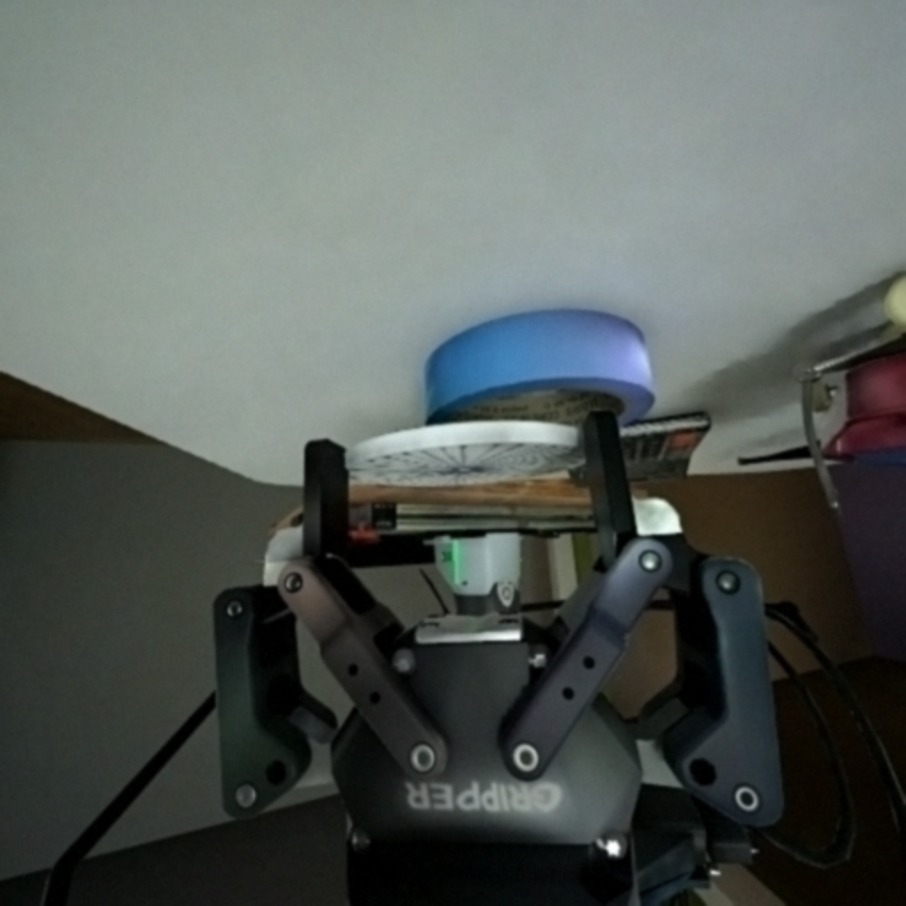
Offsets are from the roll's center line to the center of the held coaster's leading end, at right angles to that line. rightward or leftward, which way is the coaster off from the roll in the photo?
leftward
